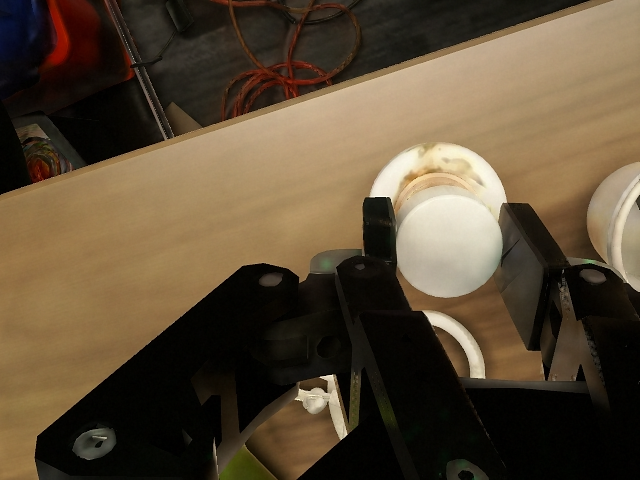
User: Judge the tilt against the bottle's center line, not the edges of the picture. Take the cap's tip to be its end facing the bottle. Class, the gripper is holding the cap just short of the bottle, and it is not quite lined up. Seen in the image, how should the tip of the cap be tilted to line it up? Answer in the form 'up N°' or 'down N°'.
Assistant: down 6°
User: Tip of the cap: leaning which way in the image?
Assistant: Left
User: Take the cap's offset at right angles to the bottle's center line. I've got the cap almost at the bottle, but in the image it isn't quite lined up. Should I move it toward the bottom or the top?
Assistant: top
